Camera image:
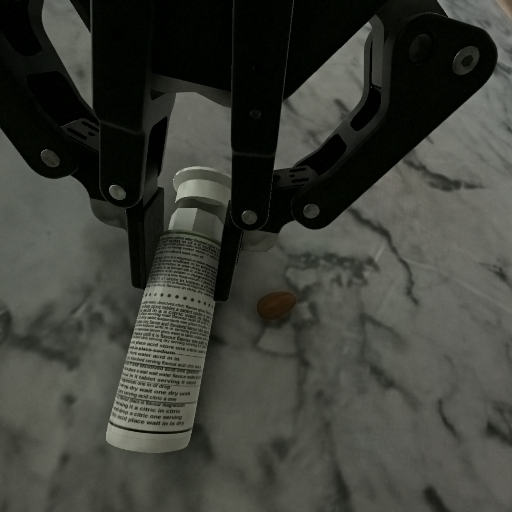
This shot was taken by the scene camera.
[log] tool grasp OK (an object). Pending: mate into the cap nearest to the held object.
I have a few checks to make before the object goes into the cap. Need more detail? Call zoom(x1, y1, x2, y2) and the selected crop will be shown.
zoom(120, 180, 360, 420)
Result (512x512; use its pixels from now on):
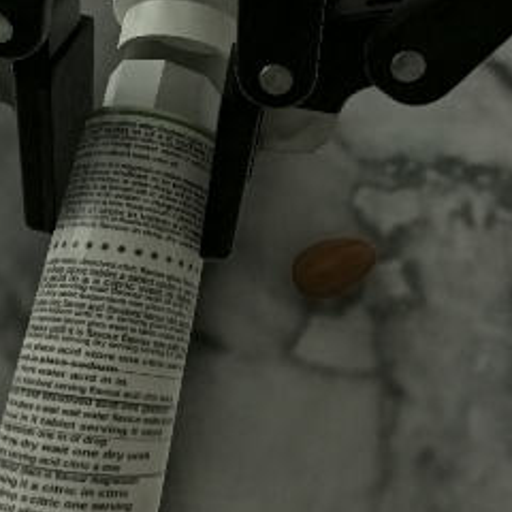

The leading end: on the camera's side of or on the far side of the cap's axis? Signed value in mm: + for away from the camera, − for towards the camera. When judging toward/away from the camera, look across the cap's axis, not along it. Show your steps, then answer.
Leading end at (166, 86), cap at (182, 69)
Gap along the axis ≈ 4.9 mm
Pushed straight in, it lands at (170, 66)
Its miss has a component of 0.7 px towards the camera
Scale that way ≈ 2.03 px/mm
Offset = 0.7 / 2.03 = 0.3 mm
Answer: -0.3

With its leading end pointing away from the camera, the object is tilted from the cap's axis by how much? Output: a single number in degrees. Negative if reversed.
1

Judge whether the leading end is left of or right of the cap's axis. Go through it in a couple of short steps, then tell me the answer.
Leading end at (166, 86), cap at (182, 69)
Gap along the axis ≈ 4.9 mm
Pushed straight in, it lands at (170, 66)
Its miss has a component of 12.5 px left
Scale that way ≈ 4.66 px/mm
Offset = 12.5 / 4.66 = 2.7 mm
Answer: Left
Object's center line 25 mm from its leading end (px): (141, 195)
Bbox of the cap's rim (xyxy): [125, 39, 238, 95]
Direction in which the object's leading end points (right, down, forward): [0.13, -0.93, 0.35]
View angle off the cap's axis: 64°
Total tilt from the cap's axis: 1°
